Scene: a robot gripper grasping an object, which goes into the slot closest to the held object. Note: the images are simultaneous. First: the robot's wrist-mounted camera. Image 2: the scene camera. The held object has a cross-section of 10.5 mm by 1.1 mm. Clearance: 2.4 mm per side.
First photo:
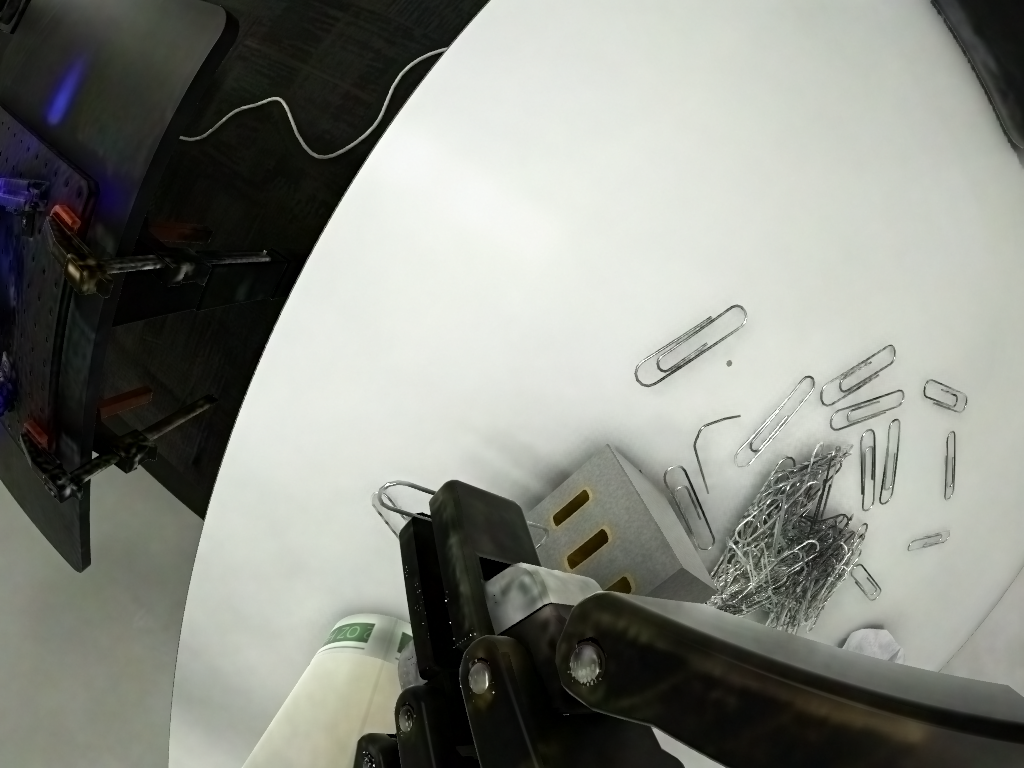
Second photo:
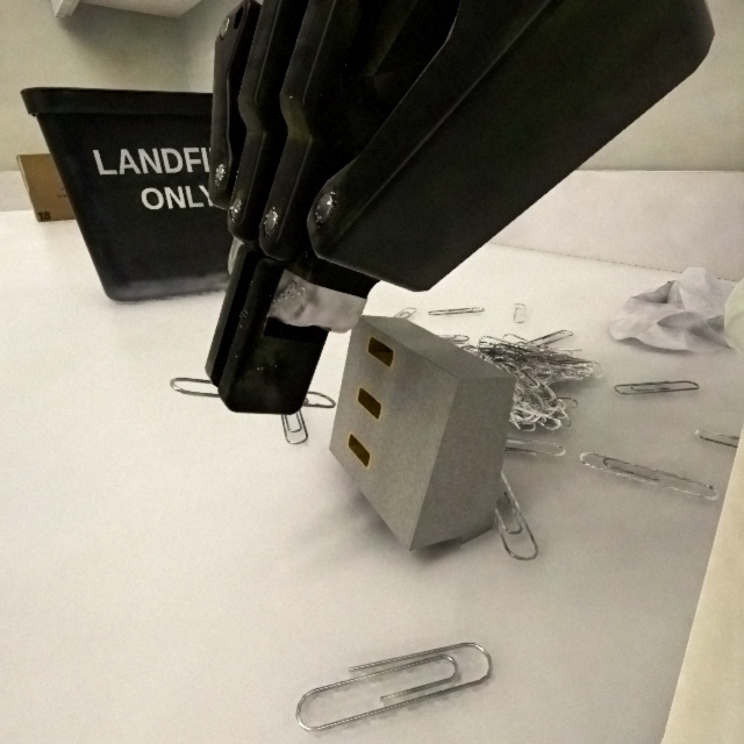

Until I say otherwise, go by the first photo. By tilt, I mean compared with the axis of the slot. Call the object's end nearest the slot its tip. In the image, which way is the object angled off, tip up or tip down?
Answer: Tip up
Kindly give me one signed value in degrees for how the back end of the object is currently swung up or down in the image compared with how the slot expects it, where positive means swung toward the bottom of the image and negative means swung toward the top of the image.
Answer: +11°
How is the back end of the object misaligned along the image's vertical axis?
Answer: Tilted down
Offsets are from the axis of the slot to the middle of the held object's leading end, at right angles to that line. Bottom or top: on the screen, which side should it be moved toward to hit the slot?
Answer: top
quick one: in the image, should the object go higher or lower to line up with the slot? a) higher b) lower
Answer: a
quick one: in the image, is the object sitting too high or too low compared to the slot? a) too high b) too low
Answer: b
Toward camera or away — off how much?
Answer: 1 mm toward the camera.
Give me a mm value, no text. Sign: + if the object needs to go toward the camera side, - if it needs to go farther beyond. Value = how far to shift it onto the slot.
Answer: -1
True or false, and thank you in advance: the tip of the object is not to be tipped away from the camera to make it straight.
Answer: True
